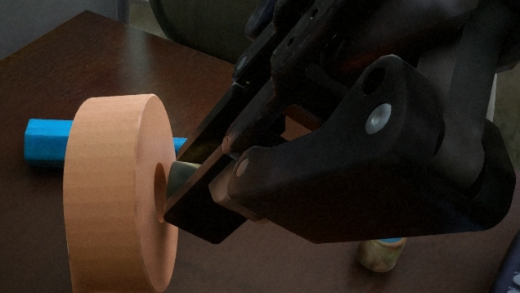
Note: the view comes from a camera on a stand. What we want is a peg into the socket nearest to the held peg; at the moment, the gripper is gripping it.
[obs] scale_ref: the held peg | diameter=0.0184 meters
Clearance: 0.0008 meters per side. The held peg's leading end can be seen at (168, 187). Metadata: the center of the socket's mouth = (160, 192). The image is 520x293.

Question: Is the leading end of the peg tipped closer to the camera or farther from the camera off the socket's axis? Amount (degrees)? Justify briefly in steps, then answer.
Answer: If it were straight, the peg would be seen about 79° from end-on
It's seen about 85° from end-on
Its rear end leans 85 - 79 = 6° farther from the camera, so its leading end points closer to the camera
=> Closer, 6°
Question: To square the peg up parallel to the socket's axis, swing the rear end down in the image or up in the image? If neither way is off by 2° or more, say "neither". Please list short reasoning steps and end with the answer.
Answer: Leading end at (168, 187)
10 mm back along its center line: (198, 191)
If it were straight, that would be at (197, 186)
The difference has a component of 5.4 px down in the image
At about 2.98 px/mm, that's 5.4 / 2.98 = 1.8 mm
Its rear end leans asin(1.8 / 10) = 10° that way, so its leading end points up in the image
=> Up
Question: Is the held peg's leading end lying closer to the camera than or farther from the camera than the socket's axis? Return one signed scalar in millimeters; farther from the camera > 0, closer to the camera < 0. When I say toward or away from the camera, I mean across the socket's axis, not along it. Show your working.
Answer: Leading end at (168, 187), socket at (160, 192)
Gap along the axis ≈ 2.2 mm
Pushed straight in, it lands at (162, 187)
Its miss has a component of 1.9 px farther from the camera
Scale that way ≈ 0.63 px/mm
Offset = 1.9 / 0.63 = 3.0 mm
=> 3.0
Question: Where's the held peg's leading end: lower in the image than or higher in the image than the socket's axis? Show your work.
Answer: Leading end at (168, 187), socket at (160, 192)
Gap along the axis ≈ 2.2 mm
Pushed straight in, it lands at (162, 187)
Its miss has a component of 4.3 px up in the image
Scale that way ≈ 2.98 px/mm
Offset = 4.3 / 2.98 = 1.4 mm
=> Higher
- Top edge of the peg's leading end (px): (172, 160)
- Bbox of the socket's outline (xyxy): [153, 162, 166, 222]
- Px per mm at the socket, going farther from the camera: 0.6
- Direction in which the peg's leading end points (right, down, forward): [-0.99, -0.14, 0.03]
